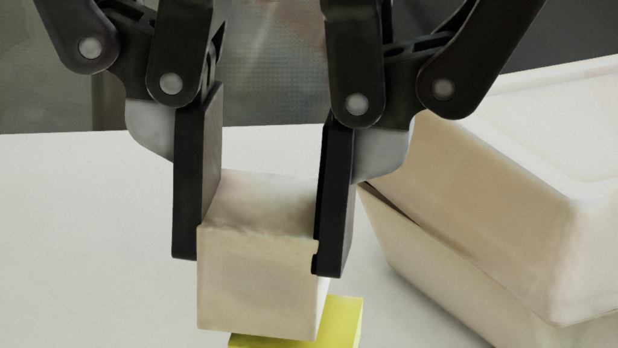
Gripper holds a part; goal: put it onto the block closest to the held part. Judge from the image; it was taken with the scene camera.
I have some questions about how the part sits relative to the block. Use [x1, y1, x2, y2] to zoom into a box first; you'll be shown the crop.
[0, 18, 330, 348]
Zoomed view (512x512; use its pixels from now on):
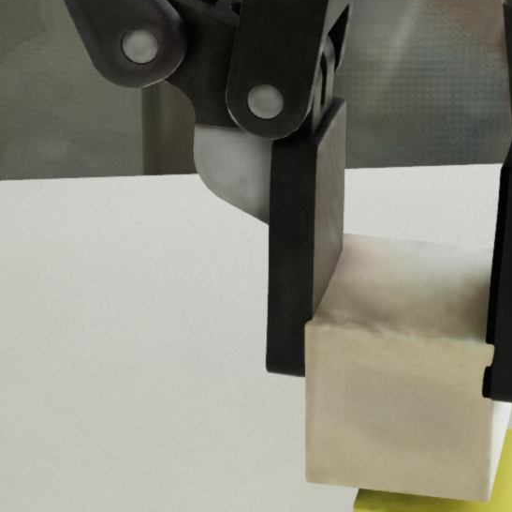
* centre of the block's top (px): (461, 468)
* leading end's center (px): (411, 442)
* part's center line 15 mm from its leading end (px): (413, 361)
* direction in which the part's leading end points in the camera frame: [-0.03, 0.87, 0.49]
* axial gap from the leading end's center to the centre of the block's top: 4 mm
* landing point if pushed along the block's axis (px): (410, 464)
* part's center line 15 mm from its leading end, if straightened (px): (415, 358)
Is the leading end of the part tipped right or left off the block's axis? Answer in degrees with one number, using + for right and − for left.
0.8
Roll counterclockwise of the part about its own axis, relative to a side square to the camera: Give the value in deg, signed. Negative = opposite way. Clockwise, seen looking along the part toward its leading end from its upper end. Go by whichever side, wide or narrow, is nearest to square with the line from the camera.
-8.8
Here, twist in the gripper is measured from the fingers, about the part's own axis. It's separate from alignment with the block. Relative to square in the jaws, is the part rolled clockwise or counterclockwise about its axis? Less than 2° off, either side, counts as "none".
none
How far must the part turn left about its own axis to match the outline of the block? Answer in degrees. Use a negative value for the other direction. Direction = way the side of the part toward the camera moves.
-0.1
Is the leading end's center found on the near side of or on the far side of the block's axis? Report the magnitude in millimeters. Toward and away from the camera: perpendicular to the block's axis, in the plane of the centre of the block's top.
1 mm to the far side
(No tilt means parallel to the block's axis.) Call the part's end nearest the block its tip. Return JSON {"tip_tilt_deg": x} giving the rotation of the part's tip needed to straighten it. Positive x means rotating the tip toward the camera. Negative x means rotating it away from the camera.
{"tip_tilt_deg": 3.7}
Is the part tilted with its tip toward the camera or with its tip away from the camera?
It's tilted 3.7° with its tip away from the camera.
